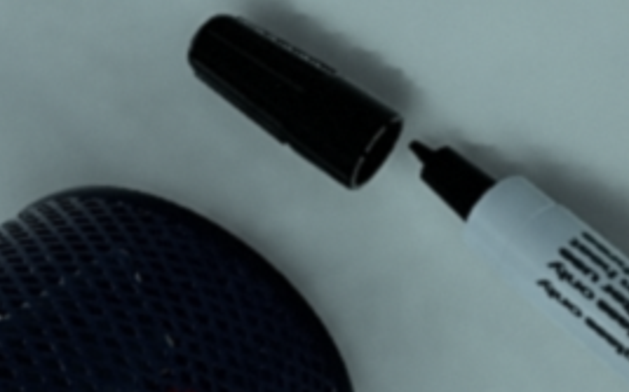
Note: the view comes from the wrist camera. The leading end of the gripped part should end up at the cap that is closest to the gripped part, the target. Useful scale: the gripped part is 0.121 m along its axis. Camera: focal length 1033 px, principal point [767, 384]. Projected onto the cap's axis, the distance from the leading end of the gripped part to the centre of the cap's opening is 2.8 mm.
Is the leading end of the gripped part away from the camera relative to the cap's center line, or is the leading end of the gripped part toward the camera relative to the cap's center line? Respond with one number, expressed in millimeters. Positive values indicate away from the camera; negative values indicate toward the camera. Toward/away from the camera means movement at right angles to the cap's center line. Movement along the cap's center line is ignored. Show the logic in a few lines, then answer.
Leading end at [412, 144], cap at [378, 153]
Gap along the axis ≈ 2.8 mm
Pushed straight in, it lands at [399, 135]
Its miss has a component of 7.0 px away from the camera
Scale that way ≈ 1.43 px/mm
Offset = 7.0 / 1.43 = 4.9 mm
=> 4.9
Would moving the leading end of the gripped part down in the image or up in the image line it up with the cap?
down
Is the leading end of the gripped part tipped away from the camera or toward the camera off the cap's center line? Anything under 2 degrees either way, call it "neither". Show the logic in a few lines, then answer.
If it were straight, the gripped part would be seen about 78° from end-on
It's seen about 60° from end-on
Its tail end leans 78 - 60 = 18° toward the camera, so its leading end points away from the camera
=> away
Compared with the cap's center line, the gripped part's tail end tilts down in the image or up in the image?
down
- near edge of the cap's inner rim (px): [369, 148]
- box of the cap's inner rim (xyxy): [354, 120, 401, 185]
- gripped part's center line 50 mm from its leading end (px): [624, 317]
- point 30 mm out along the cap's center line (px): [527, 252]
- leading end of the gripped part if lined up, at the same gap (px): [392, 162]
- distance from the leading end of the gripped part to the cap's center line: 6.8 mm
